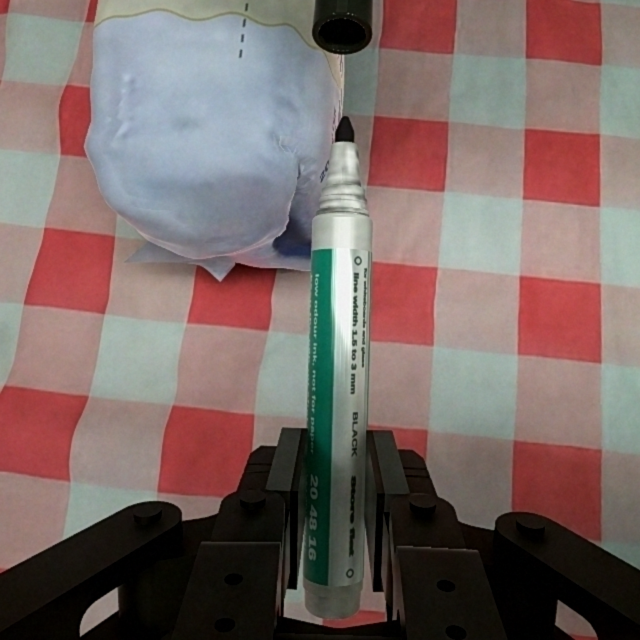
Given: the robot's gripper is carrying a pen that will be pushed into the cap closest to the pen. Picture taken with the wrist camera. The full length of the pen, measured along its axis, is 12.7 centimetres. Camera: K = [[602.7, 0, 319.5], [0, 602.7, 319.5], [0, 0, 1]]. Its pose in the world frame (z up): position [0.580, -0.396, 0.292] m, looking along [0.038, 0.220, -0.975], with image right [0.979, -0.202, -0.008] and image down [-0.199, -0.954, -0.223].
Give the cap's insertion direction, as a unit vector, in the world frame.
[0.26, 0.97, 0.00]

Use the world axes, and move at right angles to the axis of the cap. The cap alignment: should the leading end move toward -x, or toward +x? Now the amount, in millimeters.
-x, 1.9 mm

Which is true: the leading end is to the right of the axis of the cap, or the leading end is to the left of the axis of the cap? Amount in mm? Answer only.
right, 2.0 mm

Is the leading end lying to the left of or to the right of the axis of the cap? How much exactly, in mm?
right, 2.0 mm

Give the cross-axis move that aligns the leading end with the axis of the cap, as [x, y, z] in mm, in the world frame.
[-1.9, 0.5, 0.4]

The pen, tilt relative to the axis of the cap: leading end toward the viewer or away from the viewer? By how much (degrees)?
toward, 11.7°

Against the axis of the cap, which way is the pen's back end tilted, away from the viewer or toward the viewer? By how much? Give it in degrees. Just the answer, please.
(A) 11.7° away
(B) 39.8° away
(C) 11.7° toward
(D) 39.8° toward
A

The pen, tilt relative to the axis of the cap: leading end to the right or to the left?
left

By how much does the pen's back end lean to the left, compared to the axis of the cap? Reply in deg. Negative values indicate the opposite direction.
-1.6

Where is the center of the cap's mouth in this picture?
[342, 35]

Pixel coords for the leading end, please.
[345, 116]

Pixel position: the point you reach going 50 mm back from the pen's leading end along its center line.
[340, 308]

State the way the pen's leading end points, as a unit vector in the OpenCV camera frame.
[0.03, -1.00, 0.02]

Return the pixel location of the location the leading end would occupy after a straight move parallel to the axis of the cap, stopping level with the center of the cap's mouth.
[349, 36]

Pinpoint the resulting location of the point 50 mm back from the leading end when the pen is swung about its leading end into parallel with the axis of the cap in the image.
[335, 302]
